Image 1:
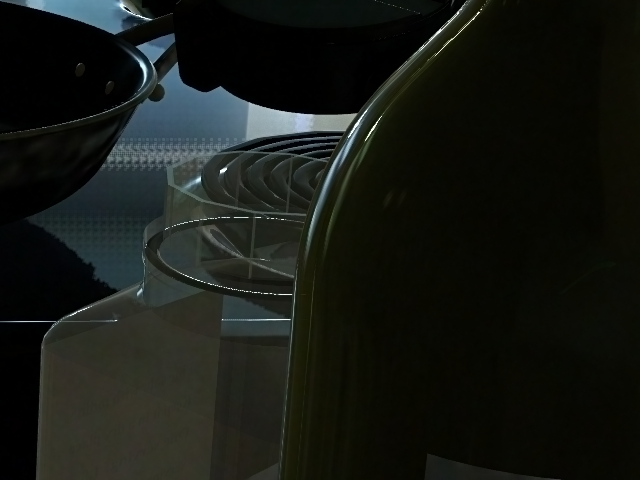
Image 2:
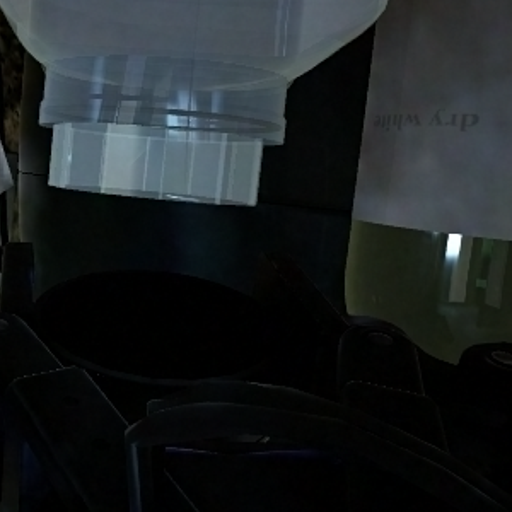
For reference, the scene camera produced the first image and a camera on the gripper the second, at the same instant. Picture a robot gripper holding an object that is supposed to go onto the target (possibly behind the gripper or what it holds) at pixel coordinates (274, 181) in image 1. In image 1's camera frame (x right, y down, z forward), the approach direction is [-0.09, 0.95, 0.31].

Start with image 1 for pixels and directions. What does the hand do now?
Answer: Swing the object's rear end 6.2 degrees right and 12.8 degrees farther from the camera, pivoting on its leading end. Move the object 10.4 mm left and 9.5 mm closer to the camera. Then slide it straight on.
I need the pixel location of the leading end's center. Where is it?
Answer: [332, 59]
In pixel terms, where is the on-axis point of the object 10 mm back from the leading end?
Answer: [331, 17]
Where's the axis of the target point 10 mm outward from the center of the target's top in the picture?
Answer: [278, 138]
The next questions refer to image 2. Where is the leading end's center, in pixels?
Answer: [154, 317]
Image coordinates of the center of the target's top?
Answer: [150, 194]
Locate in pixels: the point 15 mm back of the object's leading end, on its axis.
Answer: [150, 377]
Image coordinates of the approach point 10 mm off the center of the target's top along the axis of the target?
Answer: [146, 235]
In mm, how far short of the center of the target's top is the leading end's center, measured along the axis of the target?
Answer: 26.6 mm
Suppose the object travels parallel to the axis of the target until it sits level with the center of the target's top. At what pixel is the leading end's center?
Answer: [167, 198]
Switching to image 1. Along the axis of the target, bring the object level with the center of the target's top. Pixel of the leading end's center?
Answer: [321, 173]
